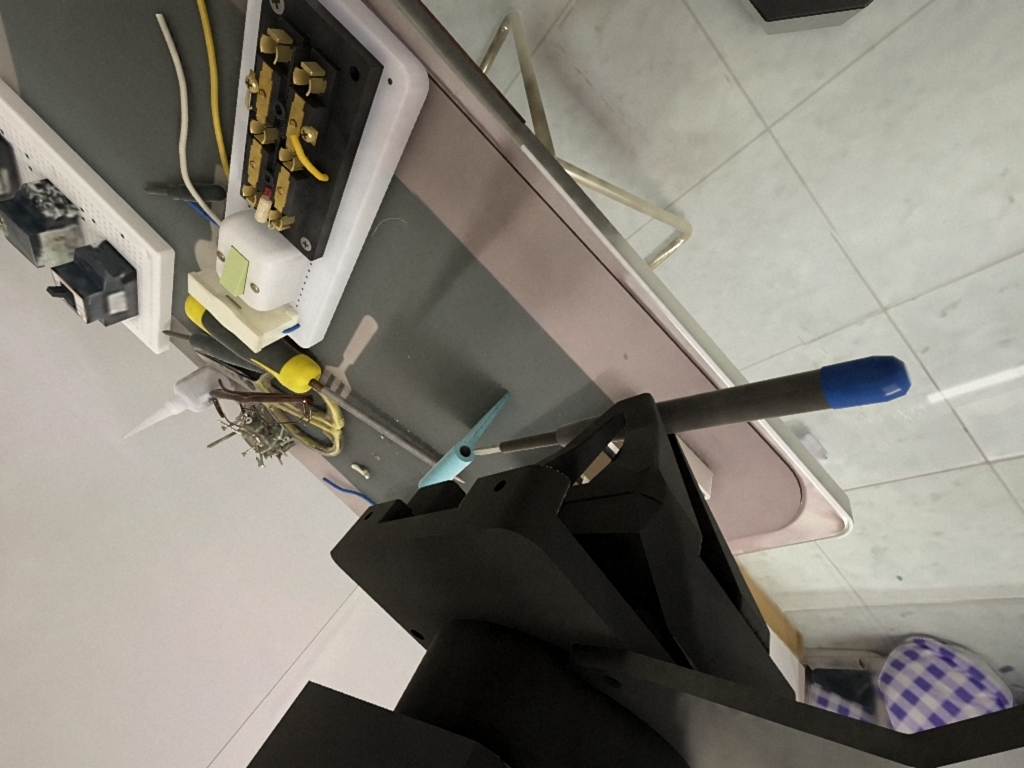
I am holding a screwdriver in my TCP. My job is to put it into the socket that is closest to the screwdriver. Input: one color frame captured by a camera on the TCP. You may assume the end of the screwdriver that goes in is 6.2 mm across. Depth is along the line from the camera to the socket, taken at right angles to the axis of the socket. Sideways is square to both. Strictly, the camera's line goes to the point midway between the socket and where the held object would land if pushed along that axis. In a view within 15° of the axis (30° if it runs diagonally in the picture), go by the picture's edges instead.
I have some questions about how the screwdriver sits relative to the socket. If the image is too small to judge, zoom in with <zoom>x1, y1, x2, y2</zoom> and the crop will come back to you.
<zoom>440, 400, 540, 500</zoom>
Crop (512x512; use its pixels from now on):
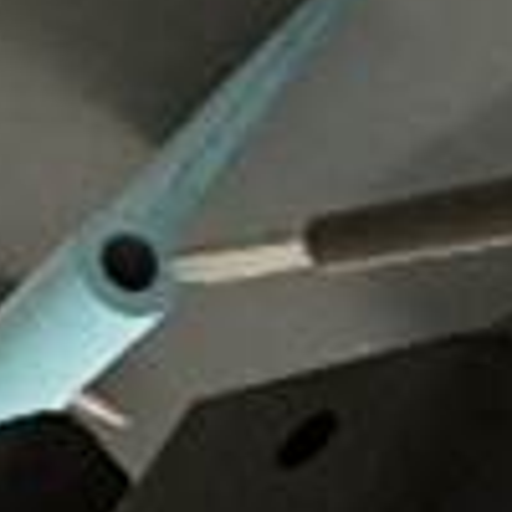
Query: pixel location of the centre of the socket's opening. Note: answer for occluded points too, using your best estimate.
(129, 263)
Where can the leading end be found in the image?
(171, 269)
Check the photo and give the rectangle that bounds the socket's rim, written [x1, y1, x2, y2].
[101, 234, 157, 291]
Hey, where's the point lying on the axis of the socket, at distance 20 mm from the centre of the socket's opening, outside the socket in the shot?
(210, 187)
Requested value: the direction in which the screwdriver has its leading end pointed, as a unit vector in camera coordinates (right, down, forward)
[-0.62, 0.22, 0.75]
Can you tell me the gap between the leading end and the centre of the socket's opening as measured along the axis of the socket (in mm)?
3.4 mm
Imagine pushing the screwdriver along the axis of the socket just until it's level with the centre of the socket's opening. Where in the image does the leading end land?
(158, 281)
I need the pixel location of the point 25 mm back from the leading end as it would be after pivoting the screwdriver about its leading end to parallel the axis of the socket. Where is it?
(277, 172)
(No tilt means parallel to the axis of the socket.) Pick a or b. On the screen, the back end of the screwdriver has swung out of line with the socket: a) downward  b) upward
a
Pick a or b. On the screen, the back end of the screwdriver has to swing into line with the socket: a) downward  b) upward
b
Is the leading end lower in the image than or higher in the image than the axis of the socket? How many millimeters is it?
Lower, 3.7 mm
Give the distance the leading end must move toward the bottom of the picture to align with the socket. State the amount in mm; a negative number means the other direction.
-3.7
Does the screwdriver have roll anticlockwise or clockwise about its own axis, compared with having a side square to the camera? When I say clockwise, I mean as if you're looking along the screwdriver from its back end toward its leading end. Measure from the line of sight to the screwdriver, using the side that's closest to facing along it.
Anticlockwise
